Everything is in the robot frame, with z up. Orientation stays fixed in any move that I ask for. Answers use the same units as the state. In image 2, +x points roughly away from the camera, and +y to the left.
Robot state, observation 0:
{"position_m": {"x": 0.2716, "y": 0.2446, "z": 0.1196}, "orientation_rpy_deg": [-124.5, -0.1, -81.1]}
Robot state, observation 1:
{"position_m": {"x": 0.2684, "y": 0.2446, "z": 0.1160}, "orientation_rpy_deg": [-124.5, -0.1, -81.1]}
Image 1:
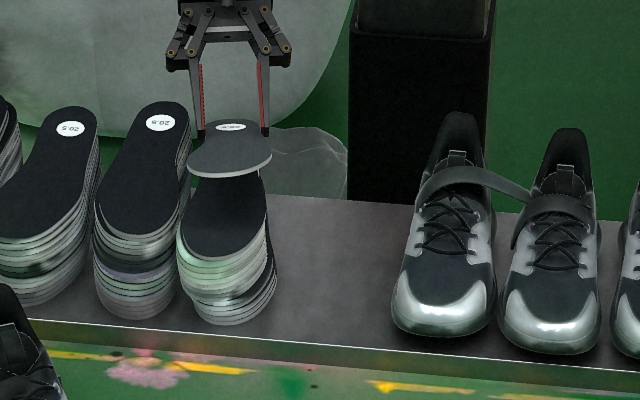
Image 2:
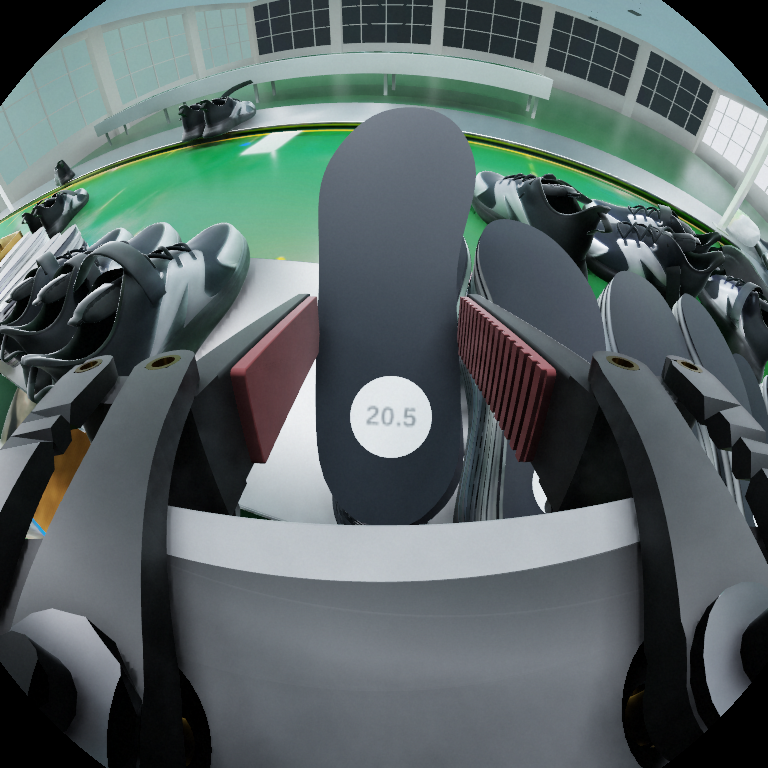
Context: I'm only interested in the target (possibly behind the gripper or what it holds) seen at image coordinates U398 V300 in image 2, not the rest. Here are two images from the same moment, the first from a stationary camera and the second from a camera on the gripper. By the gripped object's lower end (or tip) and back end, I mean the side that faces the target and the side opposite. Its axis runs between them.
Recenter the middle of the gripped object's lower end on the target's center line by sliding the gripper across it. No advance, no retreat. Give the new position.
{"x": 0.2744, "y": 0.2394, "z": 0.1160}

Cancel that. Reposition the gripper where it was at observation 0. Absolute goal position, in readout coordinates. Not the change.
{"x": 0.2716, "y": 0.2446, "z": 0.1196}
